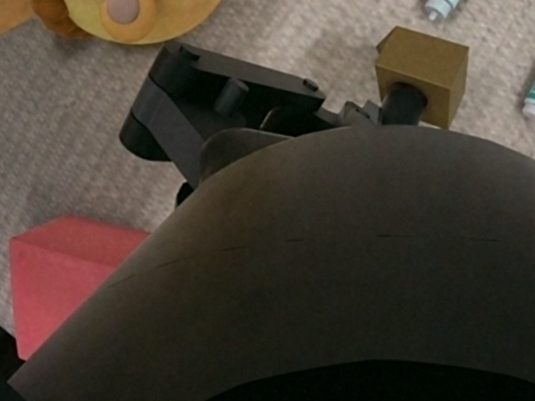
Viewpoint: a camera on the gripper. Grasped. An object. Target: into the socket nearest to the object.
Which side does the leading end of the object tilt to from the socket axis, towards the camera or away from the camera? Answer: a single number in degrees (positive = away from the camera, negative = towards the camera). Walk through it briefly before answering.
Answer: If it were straight, the object would be seen about 62° from end-on
It's seen about 35° from end-on
Its back end leans 62 - 35 = 27° towards the camera, so its leading end points away from the camera
Answer: 27
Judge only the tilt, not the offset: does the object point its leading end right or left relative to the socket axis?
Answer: Left
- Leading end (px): x=404, y=104
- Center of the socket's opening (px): x=408, y=95
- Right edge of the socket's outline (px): x=427, y=104
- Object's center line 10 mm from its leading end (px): x=398, y=117
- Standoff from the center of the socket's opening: 5.0 mm
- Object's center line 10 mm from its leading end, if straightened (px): x=394, y=123
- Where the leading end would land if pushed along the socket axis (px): x=408, y=95
